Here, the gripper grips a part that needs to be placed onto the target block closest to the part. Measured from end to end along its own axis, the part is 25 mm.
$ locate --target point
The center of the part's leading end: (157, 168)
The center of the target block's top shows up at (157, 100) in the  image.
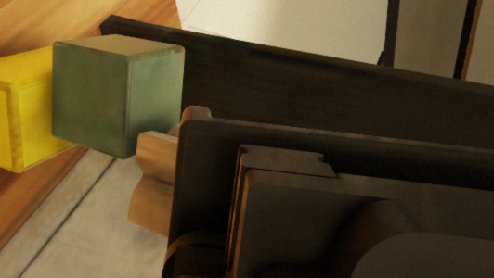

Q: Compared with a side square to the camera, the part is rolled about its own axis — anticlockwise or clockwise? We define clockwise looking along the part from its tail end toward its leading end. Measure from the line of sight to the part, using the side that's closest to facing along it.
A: anticlockwise

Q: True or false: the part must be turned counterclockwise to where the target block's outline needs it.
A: True

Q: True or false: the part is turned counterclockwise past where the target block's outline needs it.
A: False

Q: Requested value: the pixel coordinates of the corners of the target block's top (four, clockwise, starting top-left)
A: (129, 57), (187, 46), (180, 135), (124, 162)

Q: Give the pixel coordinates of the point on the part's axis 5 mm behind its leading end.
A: (171, 173)

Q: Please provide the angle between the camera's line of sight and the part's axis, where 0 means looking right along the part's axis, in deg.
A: 60.5 deg

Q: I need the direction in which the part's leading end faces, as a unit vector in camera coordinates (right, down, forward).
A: [-0.85, -0.18, 0.49]

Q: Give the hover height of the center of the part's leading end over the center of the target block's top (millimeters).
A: 4 mm

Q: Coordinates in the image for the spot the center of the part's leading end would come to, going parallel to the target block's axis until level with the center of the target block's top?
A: (145, 164)

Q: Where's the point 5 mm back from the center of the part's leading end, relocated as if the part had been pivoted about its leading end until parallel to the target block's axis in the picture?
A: (171, 173)
